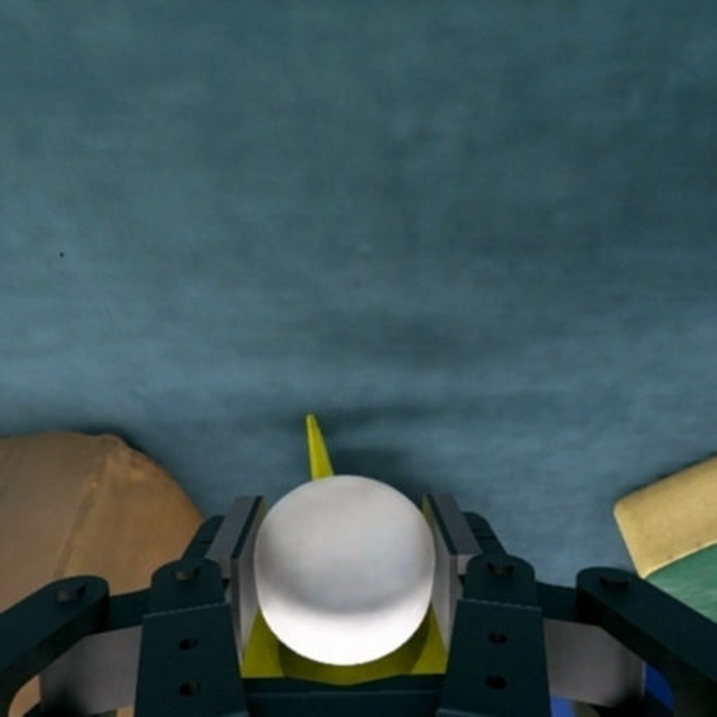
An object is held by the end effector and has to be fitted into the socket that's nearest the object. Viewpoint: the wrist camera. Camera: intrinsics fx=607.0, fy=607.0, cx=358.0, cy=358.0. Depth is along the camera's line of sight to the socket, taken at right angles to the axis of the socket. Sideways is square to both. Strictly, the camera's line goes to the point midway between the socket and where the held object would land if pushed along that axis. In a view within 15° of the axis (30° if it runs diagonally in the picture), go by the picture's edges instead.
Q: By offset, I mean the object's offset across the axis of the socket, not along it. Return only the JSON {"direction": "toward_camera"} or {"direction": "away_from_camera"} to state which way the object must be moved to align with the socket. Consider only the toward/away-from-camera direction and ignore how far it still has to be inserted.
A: {"direction": "toward_camera"}
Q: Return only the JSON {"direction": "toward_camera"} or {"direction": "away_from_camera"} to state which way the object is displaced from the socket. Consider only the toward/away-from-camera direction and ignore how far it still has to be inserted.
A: {"direction": "away_from_camera"}
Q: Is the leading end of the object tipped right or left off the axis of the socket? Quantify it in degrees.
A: Left, 14 degrees
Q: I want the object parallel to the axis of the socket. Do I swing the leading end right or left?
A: Right
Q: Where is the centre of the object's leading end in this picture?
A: (344, 577)
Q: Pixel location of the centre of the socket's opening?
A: (347, 616)
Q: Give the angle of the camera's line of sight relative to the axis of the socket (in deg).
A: 27 degrees
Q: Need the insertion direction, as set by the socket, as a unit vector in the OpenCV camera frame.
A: [0.21, 0.72, 0.66]
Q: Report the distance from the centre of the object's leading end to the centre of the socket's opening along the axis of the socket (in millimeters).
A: 15 mm
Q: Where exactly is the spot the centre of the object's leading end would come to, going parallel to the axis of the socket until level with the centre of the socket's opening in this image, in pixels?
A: (358, 606)
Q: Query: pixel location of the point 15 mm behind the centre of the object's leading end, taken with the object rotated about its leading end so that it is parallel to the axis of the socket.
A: (329, 544)
